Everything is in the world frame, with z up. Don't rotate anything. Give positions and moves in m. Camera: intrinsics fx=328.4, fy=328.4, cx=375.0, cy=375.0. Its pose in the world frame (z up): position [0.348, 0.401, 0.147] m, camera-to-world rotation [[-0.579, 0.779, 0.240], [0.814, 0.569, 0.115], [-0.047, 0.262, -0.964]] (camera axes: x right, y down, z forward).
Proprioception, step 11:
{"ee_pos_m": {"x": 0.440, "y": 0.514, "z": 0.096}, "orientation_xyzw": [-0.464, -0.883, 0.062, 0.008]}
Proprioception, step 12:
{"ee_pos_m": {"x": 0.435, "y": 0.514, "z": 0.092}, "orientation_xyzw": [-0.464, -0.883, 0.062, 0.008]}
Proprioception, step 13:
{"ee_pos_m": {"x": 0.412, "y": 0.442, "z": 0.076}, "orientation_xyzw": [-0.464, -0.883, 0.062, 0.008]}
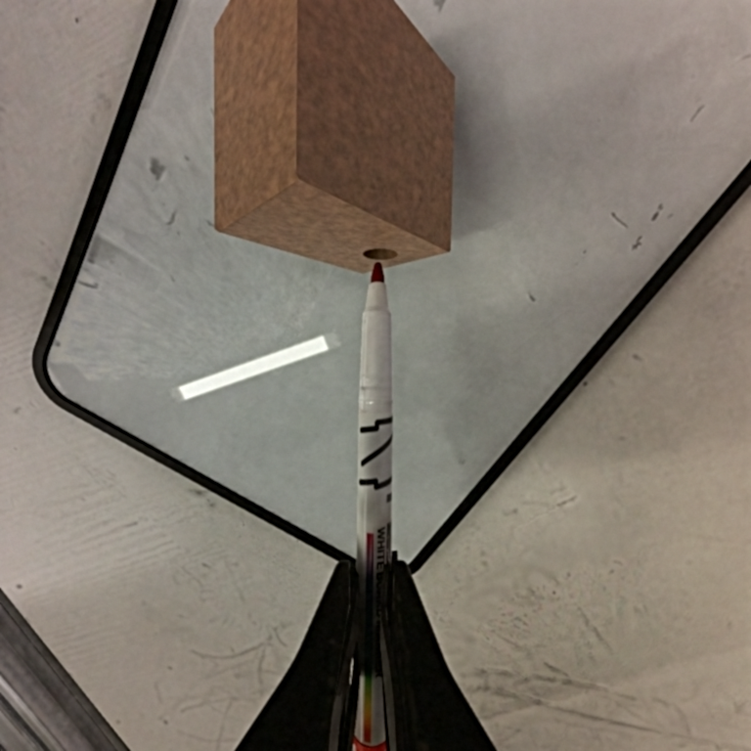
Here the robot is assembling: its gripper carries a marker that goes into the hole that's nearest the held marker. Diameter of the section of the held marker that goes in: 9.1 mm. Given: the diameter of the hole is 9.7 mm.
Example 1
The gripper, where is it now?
{"x": 0.412, "y": 0.442, "z": 0.076}
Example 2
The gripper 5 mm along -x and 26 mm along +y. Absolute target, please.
{"x": 0.407, "y": 0.468, "z": 0.076}
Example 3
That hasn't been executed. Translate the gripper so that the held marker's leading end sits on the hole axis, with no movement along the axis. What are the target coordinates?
{"x": 0.412, "y": 0.442, "z": 0.076}
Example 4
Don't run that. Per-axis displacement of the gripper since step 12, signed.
{"x": -0.023, "y": -0.072, "z": -0.016}
